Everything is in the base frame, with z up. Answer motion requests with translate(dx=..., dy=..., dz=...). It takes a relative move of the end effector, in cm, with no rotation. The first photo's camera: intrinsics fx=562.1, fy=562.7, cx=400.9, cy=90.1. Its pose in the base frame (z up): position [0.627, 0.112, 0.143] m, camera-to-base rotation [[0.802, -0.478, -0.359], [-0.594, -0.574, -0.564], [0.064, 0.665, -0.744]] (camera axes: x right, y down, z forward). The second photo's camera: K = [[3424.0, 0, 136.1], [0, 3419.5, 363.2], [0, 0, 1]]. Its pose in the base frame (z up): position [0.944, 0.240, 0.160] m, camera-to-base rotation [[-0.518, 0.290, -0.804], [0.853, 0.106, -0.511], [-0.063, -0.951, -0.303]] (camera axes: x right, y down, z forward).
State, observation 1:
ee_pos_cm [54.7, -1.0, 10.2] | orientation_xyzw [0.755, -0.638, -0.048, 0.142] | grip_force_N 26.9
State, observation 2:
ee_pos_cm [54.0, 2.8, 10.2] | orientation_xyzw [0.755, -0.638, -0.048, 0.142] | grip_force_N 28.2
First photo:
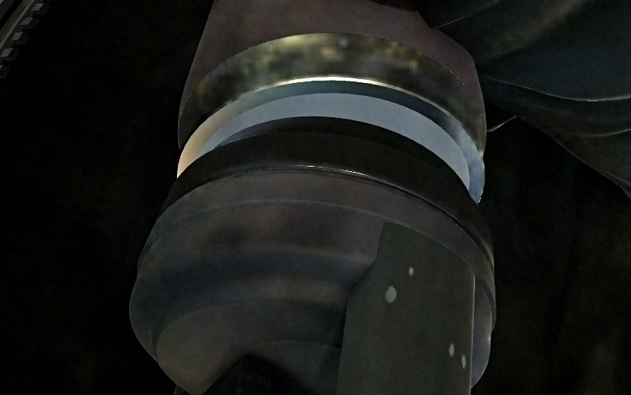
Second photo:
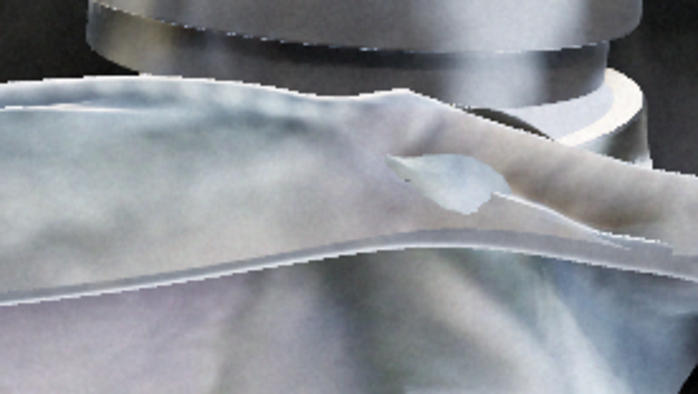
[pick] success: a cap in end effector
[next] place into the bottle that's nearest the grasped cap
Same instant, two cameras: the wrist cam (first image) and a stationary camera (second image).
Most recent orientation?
[0.755, -0.638, -0.048, 0.142]

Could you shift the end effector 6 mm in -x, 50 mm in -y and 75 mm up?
translate(dx=-0.6, dy=-5.0, dz=7.5)
